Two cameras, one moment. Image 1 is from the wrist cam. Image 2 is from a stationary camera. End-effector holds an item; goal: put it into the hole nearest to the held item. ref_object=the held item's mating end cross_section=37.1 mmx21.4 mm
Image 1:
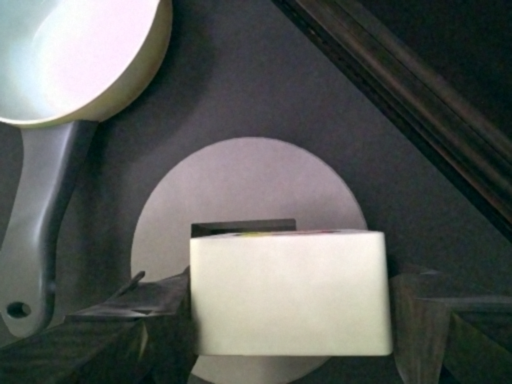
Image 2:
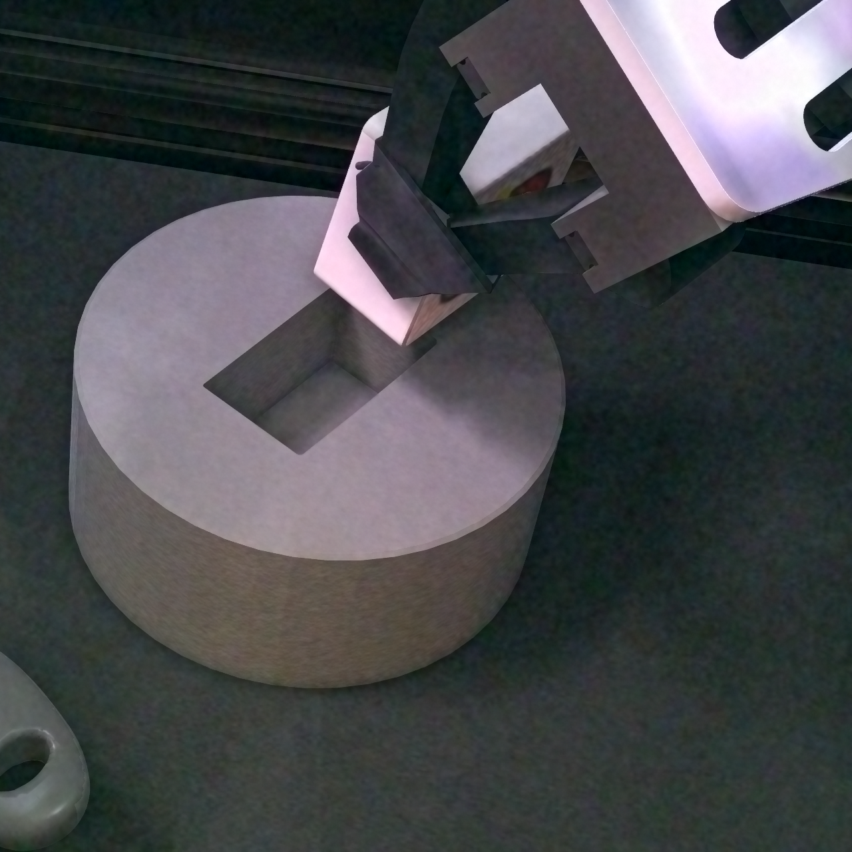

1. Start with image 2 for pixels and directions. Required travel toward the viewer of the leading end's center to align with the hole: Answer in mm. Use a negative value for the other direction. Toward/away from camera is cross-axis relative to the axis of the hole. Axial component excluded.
12.6

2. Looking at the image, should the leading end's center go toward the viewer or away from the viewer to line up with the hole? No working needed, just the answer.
toward

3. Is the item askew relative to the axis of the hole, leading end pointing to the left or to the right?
left

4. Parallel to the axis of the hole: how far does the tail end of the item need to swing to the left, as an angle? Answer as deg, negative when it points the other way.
9

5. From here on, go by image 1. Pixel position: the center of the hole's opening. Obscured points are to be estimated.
[242, 253]

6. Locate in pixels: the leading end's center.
[291, 266]

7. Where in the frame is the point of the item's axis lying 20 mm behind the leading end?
[290, 278]

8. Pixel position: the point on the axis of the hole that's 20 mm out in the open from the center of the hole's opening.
[226, 251]

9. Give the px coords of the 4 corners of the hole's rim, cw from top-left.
[191, 223], [295, 218], [299, 285], [190, 287]

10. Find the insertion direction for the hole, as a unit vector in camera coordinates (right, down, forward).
[0.20, 0.21, 0.96]

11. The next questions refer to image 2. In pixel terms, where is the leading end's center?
[420, 268]

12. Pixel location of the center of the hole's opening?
[323, 363]

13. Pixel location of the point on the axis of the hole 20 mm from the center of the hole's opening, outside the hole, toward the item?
[336, 283]

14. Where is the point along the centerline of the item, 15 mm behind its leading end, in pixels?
[445, 209]

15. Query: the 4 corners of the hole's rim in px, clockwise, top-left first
[201, 385], [344, 276], [440, 342], [301, 457]

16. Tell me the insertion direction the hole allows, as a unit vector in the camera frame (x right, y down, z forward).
[-0.14, 0.66, 0.74]

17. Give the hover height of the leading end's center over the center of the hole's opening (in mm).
14.6

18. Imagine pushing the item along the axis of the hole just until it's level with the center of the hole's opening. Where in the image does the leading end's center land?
[409, 326]

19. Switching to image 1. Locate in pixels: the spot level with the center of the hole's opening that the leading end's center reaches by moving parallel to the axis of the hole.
[295, 266]

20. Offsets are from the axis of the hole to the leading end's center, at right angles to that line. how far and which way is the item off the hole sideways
18.2 mm right

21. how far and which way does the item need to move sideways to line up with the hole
18.2 mm left
